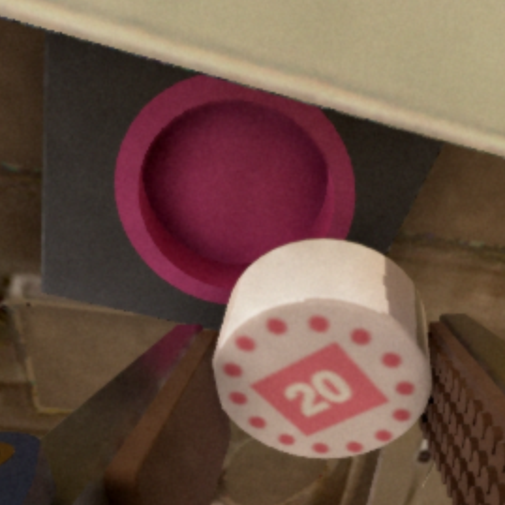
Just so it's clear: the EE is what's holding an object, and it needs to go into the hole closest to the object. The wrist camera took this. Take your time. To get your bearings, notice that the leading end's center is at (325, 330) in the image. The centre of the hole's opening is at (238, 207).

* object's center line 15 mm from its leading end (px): (320, 389)
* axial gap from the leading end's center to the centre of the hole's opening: 26 mm
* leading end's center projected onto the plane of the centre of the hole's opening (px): (310, 247)
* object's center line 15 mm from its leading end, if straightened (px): (336, 391)
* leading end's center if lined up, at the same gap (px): (243, 291)

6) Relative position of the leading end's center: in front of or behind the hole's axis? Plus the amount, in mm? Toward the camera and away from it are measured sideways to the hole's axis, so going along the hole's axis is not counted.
behind, 10 mm

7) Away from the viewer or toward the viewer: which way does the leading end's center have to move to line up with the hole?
toward

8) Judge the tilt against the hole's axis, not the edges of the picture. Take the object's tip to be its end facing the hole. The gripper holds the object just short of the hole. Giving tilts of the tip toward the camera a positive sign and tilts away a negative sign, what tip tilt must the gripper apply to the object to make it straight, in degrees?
+2°

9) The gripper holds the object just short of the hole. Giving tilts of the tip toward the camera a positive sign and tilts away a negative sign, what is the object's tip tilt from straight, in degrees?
-2°

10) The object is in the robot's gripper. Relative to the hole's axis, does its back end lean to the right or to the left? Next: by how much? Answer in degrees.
left, 10°

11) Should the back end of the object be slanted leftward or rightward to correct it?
It should be slanted rightward.

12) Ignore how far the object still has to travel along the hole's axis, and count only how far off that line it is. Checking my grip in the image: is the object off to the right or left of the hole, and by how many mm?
Right, 13 mm

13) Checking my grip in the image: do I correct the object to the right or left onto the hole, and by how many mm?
Left, 13 mm
